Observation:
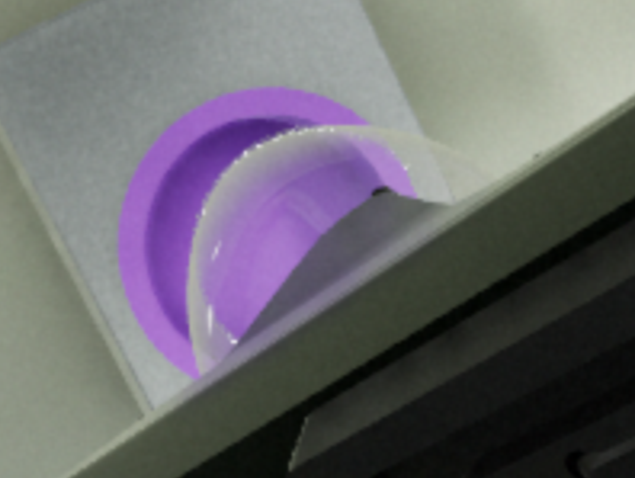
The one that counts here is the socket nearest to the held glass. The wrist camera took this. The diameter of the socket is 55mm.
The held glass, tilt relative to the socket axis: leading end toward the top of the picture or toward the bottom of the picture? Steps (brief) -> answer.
Leading end at (316, 249)
10 mm back along its center line: (327, 262)
If it were straight, that would be at (329, 251)
The difference has a component of 11.2 px toward the bottom of the picture
At about 5.52 px/mm, that's 11.2 / 5.52 = 2.0 mm
Its tail end leans asin(2.0 / 10) = 12° that way, so its leading end points toward the top of the picture
=> Up

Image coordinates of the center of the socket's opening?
(273, 244)

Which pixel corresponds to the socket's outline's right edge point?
(398, 243)

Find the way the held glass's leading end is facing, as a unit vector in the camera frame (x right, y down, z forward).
[-0.18, -0.25, 0.95]

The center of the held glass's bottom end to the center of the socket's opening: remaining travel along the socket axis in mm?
Can't tell exactly from nearly end-on: about 26 to 58 mm. A look from the side would help.

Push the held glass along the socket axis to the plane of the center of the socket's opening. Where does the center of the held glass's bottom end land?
(273, 244)

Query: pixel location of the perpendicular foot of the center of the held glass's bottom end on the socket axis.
(316, 250)
